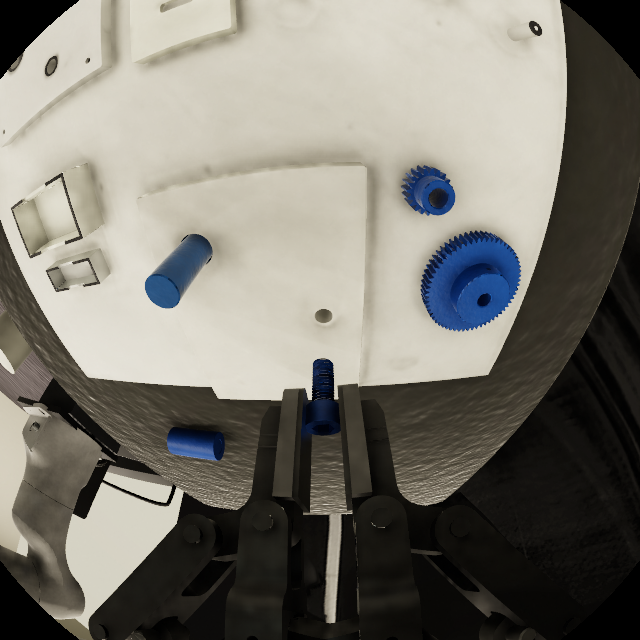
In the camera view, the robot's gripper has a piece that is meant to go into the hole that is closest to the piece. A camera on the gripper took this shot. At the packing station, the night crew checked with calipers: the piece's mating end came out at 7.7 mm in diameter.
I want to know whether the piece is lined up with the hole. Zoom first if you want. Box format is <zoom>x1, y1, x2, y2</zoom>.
<zoom>190, 210, 430, 450</zoom>
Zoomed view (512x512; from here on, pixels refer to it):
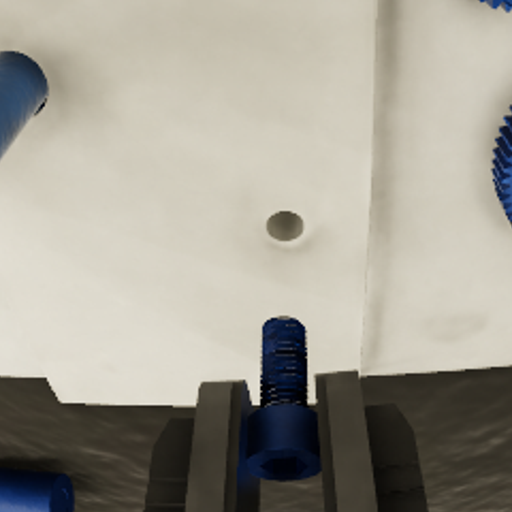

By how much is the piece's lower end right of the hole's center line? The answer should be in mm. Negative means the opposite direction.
-0.3

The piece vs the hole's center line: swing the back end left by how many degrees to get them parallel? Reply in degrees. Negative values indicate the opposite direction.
0.3

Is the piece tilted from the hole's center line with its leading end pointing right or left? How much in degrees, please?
left, 0.3°

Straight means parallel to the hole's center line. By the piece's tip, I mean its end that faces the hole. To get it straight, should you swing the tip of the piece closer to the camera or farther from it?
farther

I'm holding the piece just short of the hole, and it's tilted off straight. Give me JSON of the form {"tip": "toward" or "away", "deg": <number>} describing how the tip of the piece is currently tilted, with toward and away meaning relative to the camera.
{"tip": "toward", "deg": 3.8}

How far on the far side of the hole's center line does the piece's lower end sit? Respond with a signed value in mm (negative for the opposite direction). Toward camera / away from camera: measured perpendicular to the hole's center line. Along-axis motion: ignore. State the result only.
-10.4

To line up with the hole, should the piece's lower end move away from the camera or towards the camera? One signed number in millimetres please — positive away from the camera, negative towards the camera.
10.4
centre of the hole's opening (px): (285, 226)
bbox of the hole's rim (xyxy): [266, 211, 303, 241]
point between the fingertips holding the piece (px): (284, 444)
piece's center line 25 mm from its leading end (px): (284, 458)
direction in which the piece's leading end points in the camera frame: [0.00, -0.68, 0.73]
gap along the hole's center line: 42.0 mm
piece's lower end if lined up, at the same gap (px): (285, 365)
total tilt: 3.8°
